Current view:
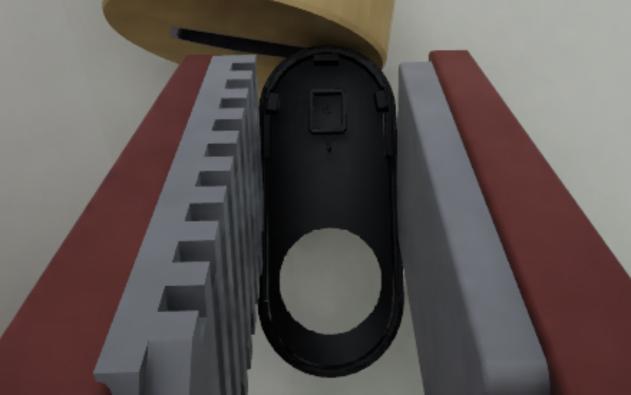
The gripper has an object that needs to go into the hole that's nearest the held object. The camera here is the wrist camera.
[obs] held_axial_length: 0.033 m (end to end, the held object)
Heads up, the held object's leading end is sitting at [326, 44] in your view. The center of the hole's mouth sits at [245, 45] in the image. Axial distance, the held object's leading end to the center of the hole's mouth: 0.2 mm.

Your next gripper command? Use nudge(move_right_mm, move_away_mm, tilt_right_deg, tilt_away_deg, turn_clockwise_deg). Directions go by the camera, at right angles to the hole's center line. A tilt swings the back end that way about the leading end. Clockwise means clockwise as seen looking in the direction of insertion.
nudge(-8.6, 6.4, -11, -2, 0)

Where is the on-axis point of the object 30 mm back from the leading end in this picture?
[331, 347]

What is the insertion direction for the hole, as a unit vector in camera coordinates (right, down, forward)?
[0.16, -0.94, 0.31]

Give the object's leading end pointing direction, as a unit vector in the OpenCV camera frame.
[-0.02, -0.97, 0.26]

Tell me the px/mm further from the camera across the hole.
2.7

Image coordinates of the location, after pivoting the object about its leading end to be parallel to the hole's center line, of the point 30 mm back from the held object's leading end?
[273, 344]

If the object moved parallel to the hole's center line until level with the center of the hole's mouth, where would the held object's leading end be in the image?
[326, 42]
